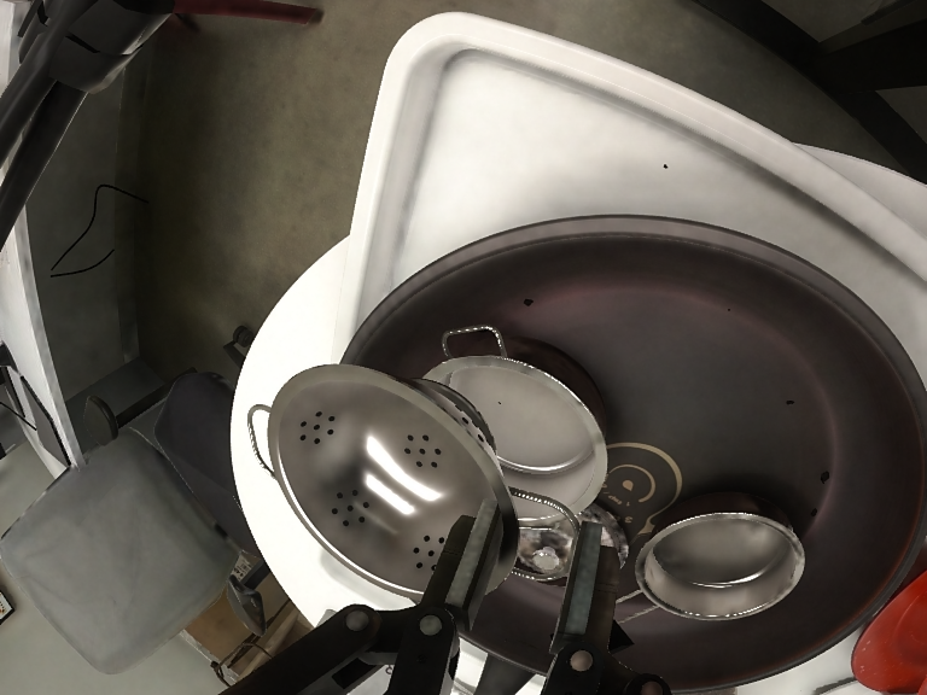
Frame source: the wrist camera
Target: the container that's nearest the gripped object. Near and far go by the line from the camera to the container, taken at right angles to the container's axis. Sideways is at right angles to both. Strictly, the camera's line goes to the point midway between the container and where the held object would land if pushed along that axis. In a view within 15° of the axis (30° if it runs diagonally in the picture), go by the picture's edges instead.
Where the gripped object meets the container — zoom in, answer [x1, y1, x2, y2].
[170, 130, 670, 630]
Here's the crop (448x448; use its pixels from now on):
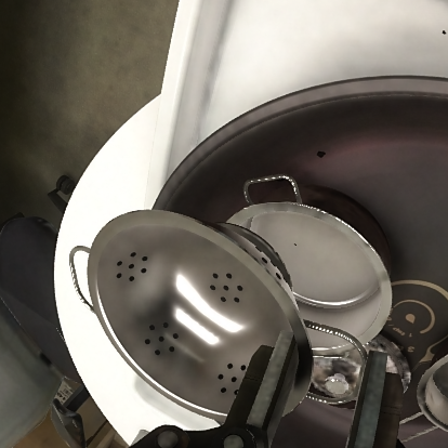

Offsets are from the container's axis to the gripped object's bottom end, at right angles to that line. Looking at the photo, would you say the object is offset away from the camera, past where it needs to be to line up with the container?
No

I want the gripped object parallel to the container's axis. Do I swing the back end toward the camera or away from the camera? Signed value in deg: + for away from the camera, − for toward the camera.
+5

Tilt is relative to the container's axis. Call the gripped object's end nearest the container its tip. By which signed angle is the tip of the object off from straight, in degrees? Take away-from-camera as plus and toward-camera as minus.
+5°
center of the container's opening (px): (296, 287)
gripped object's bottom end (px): (233, 279)
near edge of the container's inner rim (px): (338, 229)
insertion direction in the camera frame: [0.40, -0.44, 0.81]
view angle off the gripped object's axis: 43 deg
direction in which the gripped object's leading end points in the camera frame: [0.40, -0.35, 0.85]
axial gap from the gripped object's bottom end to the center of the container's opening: 32.4 mm
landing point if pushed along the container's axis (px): (262, 242)
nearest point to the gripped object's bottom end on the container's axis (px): (272, 329)
